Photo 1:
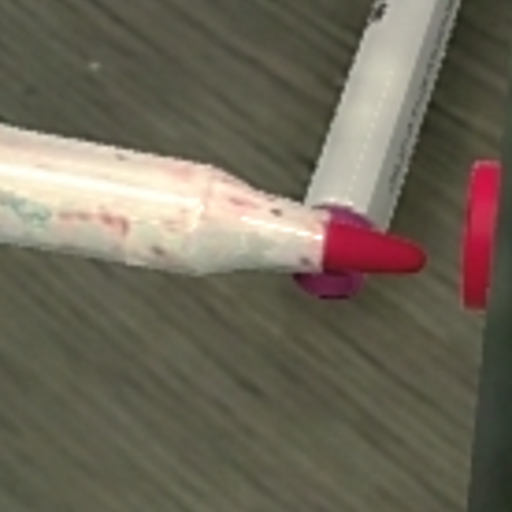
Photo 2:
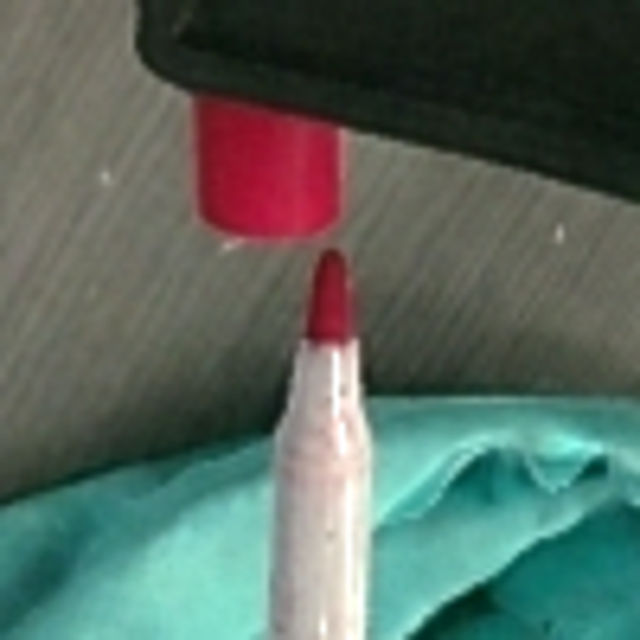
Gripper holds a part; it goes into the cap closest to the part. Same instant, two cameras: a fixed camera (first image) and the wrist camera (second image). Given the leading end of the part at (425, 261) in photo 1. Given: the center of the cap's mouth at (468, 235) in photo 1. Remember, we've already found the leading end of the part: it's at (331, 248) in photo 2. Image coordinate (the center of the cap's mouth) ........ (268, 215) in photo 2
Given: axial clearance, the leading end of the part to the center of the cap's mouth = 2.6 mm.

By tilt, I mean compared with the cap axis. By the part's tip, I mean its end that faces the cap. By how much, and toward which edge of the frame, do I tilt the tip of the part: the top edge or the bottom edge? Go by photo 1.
5° toward the top edge
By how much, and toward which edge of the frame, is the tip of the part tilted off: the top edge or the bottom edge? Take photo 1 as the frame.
5° toward the bottom edge
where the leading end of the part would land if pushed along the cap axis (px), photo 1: (463, 265)
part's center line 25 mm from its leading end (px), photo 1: (84, 199)
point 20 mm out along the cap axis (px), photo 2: (265, 450)
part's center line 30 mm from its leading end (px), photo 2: (317, 592)
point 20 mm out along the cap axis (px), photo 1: (195, 211)
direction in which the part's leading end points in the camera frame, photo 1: [0.94, 0.18, -0.29]
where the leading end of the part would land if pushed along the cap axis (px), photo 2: (333, 215)
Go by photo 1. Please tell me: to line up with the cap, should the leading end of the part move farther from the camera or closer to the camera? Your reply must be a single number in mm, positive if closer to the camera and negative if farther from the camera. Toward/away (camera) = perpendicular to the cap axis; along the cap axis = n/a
-4.4
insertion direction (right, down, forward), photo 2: [0.04, -0.82, -0.57]
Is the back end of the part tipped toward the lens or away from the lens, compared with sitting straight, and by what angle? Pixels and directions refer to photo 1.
Toward the lens, 2°
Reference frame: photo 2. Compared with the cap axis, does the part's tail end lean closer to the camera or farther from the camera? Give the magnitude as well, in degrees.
closer, 6°
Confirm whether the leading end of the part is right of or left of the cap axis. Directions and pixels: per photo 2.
right
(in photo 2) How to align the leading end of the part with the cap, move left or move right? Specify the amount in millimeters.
left, 4.9 mm
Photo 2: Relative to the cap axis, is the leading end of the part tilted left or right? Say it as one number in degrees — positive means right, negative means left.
0
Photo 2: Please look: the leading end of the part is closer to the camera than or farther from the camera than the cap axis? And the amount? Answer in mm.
farther, 0.4 mm
